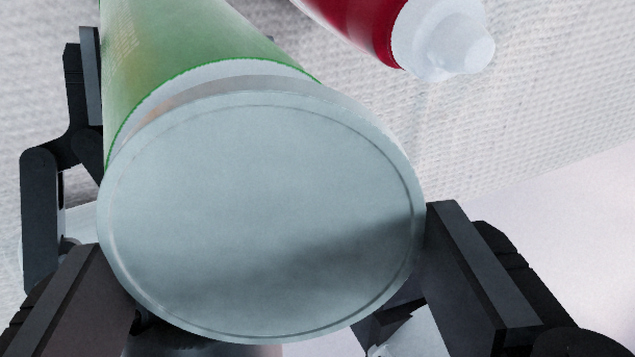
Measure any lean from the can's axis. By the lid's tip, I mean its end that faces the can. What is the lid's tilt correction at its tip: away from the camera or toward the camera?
The tip needs 7° toward the camera.

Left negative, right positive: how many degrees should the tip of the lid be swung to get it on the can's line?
-17°

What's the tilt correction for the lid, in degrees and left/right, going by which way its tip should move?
17° left

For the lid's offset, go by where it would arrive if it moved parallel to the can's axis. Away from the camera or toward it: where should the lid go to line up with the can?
Away from it

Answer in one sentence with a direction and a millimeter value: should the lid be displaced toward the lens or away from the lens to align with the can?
It should be displaced 1.0 mm away from the lens.

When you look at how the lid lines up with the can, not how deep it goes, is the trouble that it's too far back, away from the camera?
No

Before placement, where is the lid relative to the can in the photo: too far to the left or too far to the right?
It's too far to the right.

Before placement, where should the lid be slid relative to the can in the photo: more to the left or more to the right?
It should be slid more to the left.

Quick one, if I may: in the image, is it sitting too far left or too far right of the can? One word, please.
right
